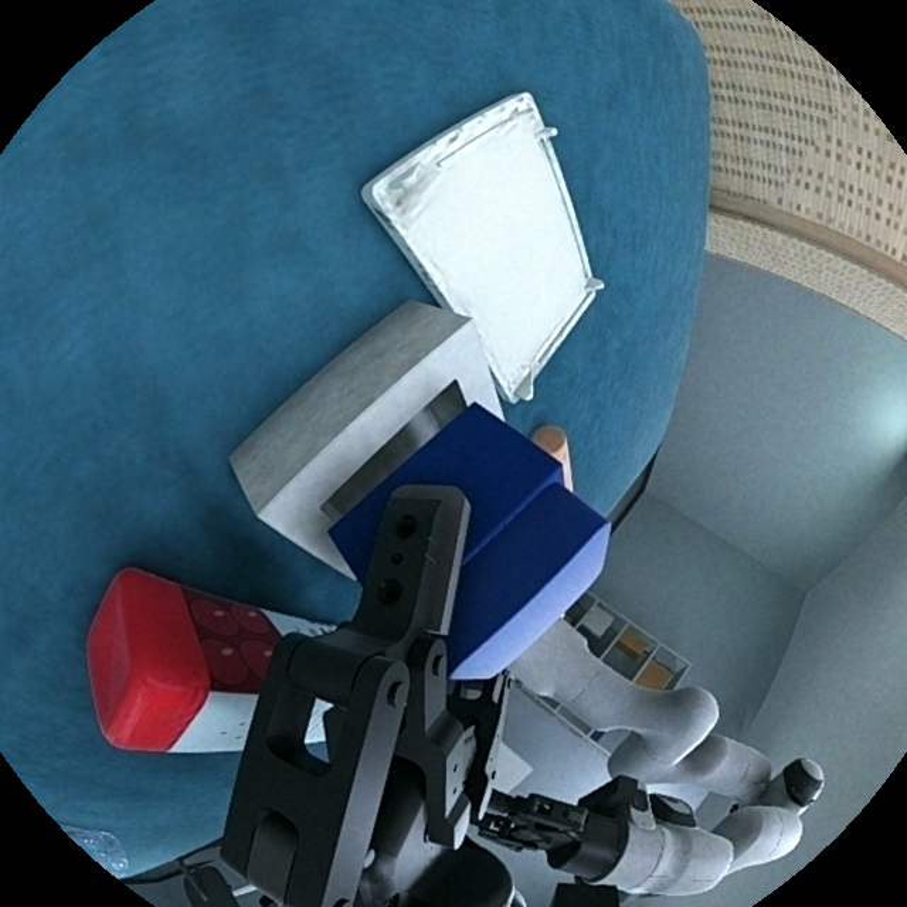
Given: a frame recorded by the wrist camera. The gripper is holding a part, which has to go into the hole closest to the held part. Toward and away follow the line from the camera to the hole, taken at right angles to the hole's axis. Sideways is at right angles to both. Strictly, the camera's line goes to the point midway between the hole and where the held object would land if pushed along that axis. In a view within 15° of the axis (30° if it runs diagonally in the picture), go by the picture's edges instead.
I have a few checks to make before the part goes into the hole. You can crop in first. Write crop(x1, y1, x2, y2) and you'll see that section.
crop(250, 210, 720, 680)
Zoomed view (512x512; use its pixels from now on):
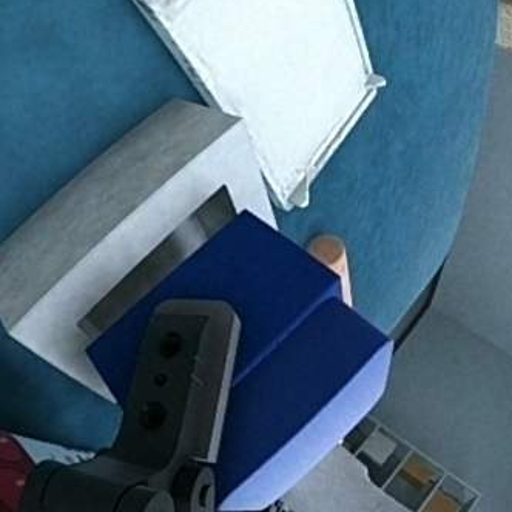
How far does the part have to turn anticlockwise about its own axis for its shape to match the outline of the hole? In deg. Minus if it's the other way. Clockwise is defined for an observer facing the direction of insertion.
-2
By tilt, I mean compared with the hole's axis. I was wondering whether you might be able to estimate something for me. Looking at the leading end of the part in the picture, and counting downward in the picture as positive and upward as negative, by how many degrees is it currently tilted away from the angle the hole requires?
-5°
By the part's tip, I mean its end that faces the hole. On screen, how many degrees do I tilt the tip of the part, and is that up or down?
5°, down
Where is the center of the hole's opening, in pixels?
[189, 303]
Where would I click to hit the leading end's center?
[202, 324]
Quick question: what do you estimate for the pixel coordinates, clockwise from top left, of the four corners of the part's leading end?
[82, 350], [245, 206], [283, 305], [171, 407]
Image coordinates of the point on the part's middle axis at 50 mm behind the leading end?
[302, 426]
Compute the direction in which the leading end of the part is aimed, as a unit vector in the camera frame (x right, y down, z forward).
[-0.61, -0.53, 0.59]
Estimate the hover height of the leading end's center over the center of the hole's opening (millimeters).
10 mm
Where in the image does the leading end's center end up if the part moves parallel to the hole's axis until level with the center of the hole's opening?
[184, 309]
